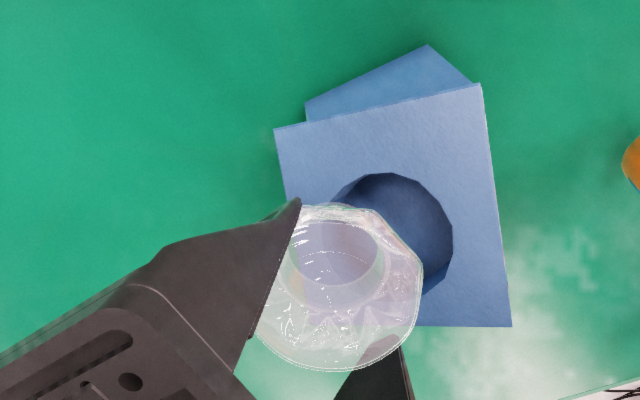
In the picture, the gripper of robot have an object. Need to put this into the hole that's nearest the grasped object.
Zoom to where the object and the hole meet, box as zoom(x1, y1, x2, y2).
zoom(170, 0, 560, 390)
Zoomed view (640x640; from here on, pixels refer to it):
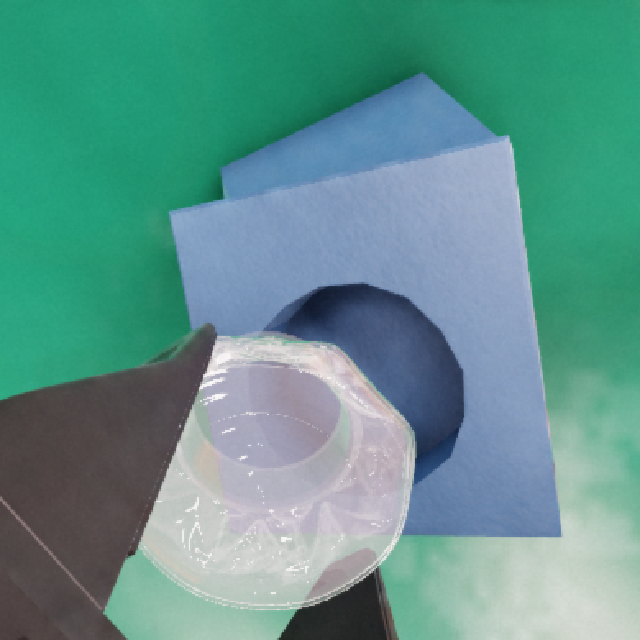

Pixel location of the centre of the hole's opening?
(350, 393)

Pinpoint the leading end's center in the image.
(266, 404)

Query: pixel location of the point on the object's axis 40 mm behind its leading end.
(262, 491)

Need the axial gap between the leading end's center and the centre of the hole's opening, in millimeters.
8.5 mm

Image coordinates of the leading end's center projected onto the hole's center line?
(341, 402)

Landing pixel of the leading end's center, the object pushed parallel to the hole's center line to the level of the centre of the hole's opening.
(277, 395)

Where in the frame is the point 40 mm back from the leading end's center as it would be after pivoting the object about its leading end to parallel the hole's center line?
(198, 457)

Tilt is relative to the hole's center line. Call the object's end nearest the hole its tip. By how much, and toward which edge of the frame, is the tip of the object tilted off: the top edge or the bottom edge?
9.5° toward the top edge

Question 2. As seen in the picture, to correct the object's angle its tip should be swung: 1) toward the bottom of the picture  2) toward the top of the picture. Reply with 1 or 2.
1

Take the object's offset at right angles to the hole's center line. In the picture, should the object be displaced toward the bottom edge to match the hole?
No

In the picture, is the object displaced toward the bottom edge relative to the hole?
Yes

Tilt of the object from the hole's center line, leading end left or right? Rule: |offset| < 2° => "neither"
left

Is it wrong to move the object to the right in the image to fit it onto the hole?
No

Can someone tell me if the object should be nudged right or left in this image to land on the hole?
It should be nudged right.

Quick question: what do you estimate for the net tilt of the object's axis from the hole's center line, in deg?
22.0°
